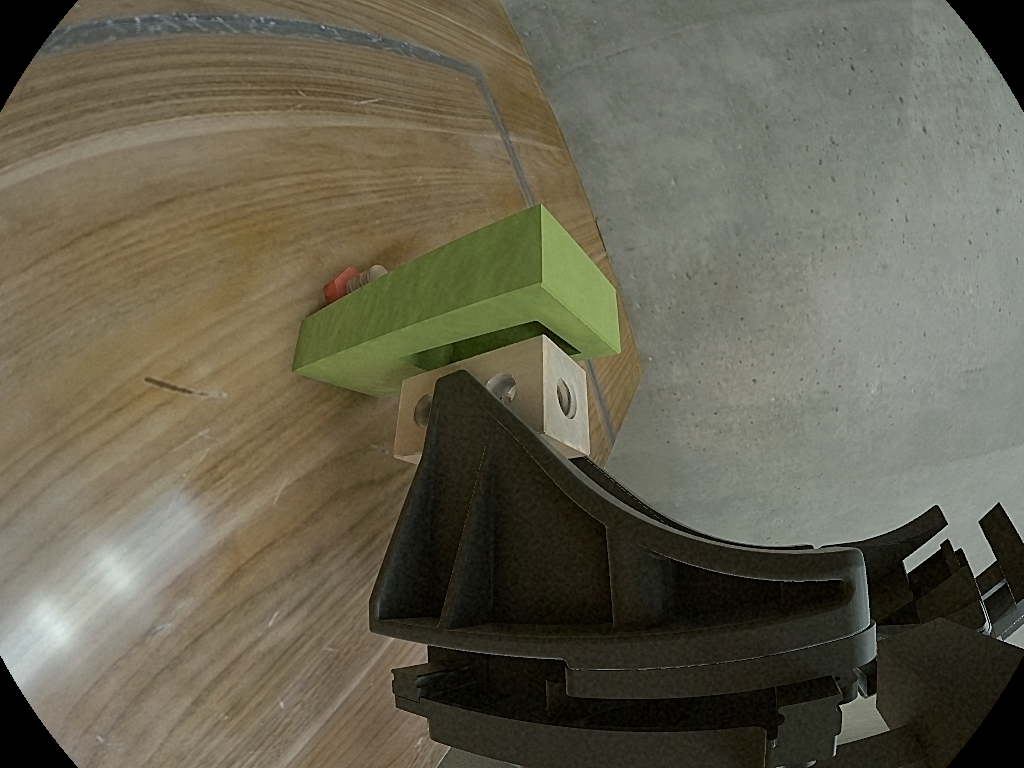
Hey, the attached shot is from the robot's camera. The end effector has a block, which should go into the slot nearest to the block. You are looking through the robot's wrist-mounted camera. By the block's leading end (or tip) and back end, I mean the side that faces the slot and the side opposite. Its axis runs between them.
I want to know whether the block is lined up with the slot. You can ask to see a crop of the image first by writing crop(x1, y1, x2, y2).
crop(330, 230, 670, 570)
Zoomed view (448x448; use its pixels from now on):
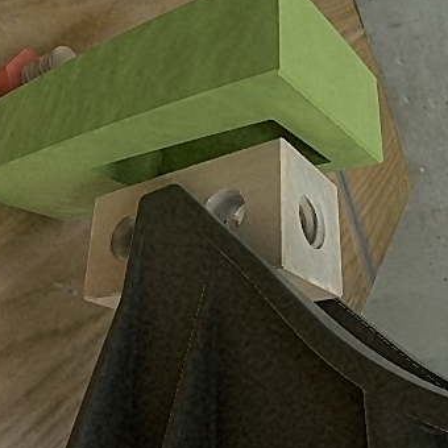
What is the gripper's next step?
Swing the block's back end 8° away from the camera, pivoting on its leading end. Shift the block 2.4 mm left. Then slide it straight in.
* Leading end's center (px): (210,191)
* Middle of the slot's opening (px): (203,165)
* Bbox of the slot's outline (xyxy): [85, 118, 332, 196]
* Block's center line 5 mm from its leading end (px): (209,208)
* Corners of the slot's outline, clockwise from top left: (85,169), (272,118), (332,162), (157,196)
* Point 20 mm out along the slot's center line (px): (199,237)
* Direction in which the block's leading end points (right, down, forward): [0.02, -0.91, 0.41]
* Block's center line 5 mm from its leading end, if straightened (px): (210,209)
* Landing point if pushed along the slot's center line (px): (211,165)
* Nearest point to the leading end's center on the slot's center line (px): (201,191)
